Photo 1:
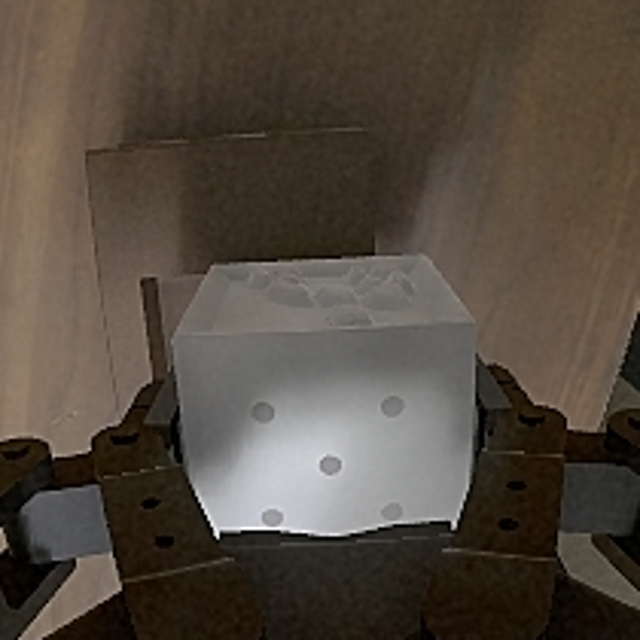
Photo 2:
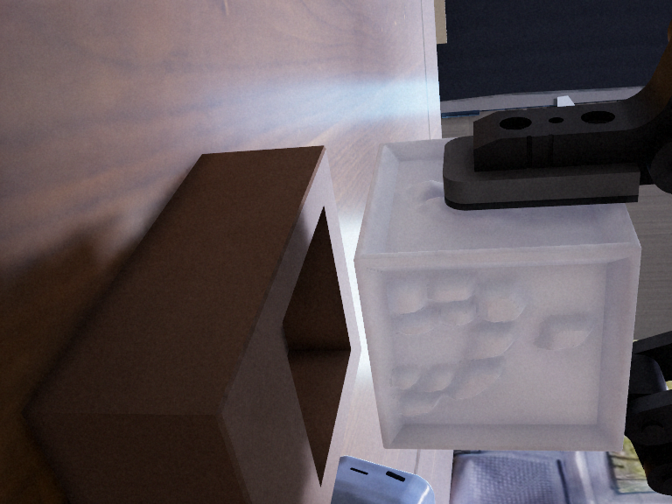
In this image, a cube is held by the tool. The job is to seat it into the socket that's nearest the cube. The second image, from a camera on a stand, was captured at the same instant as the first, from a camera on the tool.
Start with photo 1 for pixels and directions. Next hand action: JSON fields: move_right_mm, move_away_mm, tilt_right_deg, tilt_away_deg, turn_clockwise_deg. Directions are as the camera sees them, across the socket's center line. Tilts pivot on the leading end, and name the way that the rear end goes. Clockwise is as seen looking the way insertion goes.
{"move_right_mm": -21.3, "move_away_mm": 10.7, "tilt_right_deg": 0, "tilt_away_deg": -1, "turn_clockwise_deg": -1}
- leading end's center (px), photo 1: (323, 360)
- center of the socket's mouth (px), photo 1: (243, 365)
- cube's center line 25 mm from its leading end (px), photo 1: (326, 402)
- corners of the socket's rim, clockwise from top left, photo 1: (139, 278), (333, 266), (343, 444), (163, 451)
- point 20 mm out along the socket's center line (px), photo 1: (237, 392)
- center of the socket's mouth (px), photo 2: (322, 341)
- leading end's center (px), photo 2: (380, 289)
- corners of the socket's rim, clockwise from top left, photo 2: (323, 204), (351, 349), (320, 488), (280, 328)
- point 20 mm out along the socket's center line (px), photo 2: (395, 340)
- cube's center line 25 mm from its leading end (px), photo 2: (486, 285)
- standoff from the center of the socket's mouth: 19.8 mm
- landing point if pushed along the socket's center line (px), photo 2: (301, 291)
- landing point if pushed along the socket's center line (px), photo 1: (321, 335)
